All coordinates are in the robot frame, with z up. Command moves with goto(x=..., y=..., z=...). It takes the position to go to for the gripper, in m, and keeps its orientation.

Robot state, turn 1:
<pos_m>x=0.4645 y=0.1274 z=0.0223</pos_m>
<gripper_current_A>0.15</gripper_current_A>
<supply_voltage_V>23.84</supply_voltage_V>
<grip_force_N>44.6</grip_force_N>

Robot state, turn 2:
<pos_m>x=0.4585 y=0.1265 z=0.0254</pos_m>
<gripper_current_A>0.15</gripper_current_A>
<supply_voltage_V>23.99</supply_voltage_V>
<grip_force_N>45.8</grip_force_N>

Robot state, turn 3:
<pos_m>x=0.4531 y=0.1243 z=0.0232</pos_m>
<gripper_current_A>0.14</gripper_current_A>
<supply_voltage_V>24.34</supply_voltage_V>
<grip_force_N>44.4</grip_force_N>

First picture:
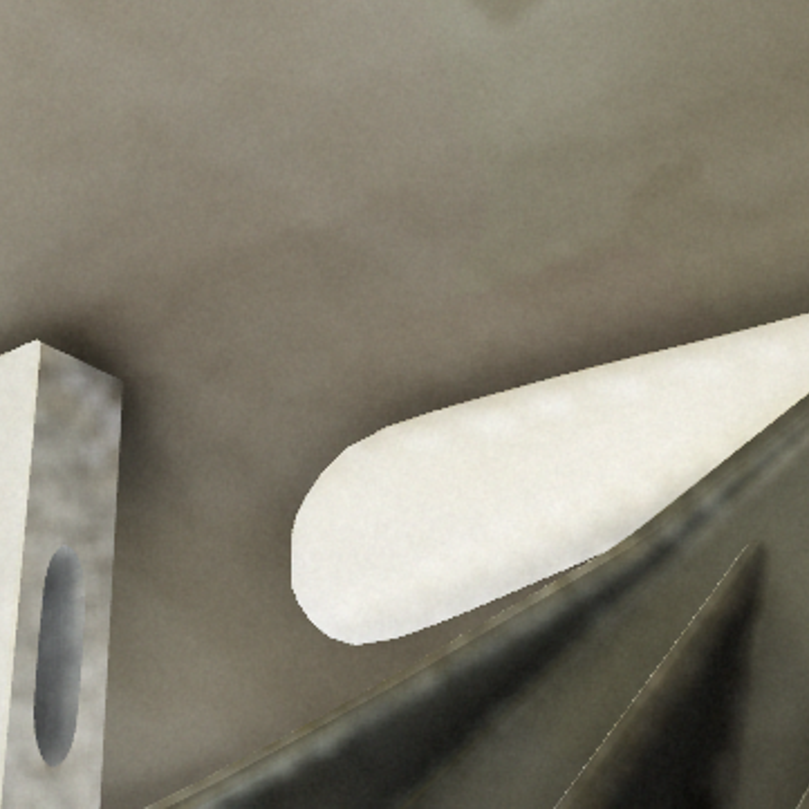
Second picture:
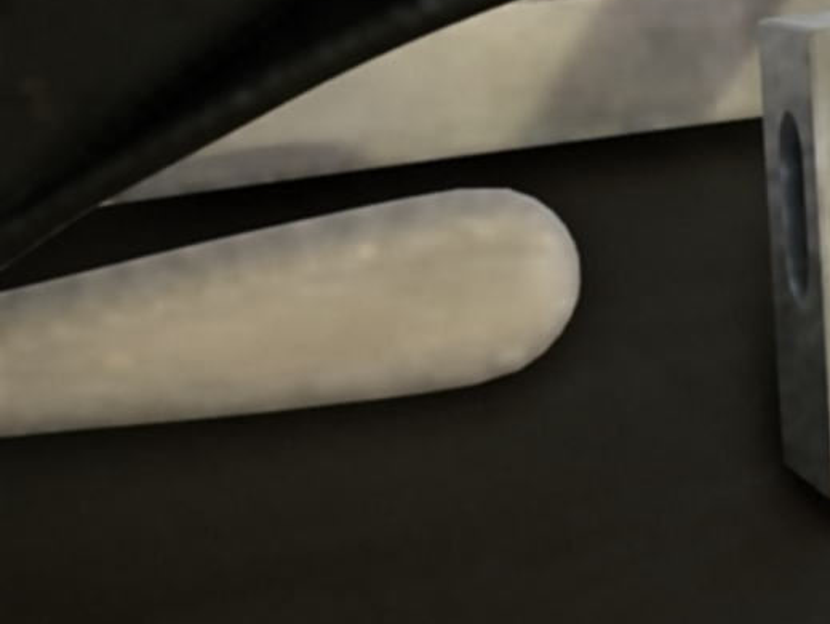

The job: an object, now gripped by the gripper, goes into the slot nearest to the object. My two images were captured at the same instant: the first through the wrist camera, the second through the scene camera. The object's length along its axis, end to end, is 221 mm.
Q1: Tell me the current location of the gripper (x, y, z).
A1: x=0.4531 y=0.1243 z=0.0232
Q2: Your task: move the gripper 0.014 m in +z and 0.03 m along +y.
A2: goto(x=0.4531, y=0.1543, z=0.0372)
